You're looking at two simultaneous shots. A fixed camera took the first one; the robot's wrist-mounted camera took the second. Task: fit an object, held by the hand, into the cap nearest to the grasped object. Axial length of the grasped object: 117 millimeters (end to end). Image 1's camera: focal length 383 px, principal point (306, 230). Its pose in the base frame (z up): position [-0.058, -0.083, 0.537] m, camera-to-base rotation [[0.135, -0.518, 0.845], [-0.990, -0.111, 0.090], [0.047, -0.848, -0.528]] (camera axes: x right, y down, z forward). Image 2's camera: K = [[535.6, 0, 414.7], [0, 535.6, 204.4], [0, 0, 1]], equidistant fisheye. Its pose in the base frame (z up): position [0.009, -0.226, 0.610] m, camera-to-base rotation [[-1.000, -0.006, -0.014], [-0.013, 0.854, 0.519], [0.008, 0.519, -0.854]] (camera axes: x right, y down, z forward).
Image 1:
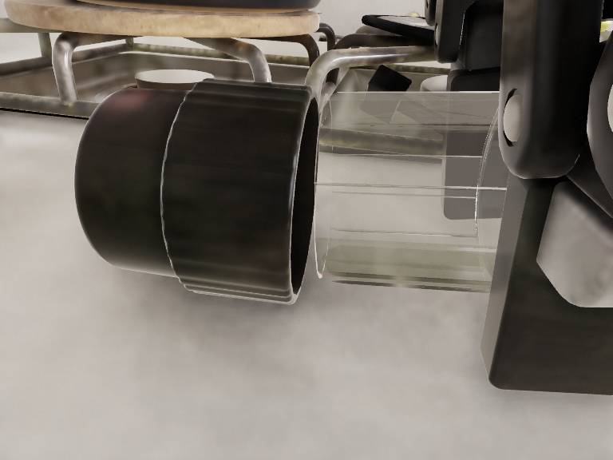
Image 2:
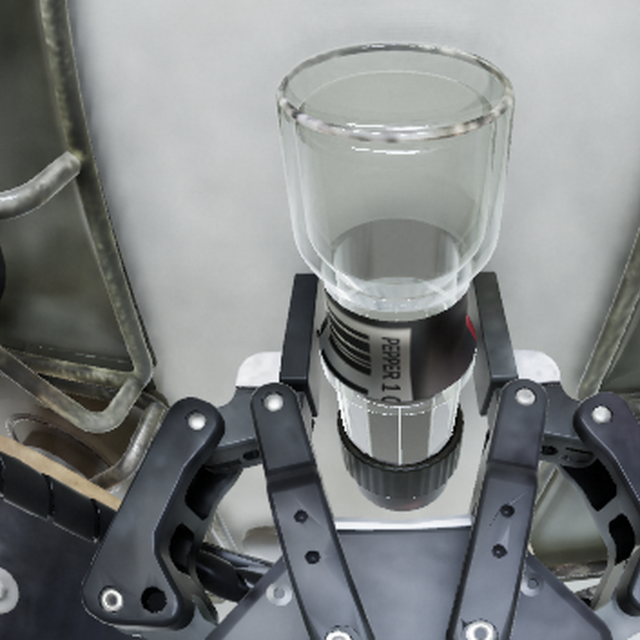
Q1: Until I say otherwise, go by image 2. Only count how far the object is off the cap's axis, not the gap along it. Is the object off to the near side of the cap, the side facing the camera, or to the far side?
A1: near
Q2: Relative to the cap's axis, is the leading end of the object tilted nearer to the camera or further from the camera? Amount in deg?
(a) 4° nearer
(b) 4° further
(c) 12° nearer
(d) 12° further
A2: b
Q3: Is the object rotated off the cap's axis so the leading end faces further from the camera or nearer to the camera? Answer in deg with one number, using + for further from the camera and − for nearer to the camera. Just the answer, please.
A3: 4
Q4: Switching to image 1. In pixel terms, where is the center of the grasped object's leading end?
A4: (324, 188)
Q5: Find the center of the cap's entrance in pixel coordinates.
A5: (306, 198)
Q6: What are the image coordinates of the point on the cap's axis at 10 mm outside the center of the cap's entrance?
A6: (355, 202)
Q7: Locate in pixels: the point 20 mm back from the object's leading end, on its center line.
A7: (427, 191)
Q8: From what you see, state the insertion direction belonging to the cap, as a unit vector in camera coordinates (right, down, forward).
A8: [-0.99, -0.10, 0.09]
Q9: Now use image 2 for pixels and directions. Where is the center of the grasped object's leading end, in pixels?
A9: (399, 417)
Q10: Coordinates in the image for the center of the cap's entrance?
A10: (400, 417)
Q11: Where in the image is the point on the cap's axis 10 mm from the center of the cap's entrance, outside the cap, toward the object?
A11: (400, 400)
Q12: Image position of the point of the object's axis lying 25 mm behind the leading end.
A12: (398, 373)
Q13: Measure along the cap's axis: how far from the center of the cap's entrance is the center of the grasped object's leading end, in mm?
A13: 3.5 mm
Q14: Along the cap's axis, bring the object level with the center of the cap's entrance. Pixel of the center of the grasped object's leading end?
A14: (399, 423)
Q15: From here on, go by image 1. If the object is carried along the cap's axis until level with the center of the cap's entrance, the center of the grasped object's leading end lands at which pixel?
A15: (307, 186)
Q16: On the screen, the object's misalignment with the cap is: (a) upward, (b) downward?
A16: (a) upward
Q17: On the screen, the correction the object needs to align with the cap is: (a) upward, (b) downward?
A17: (b) downward
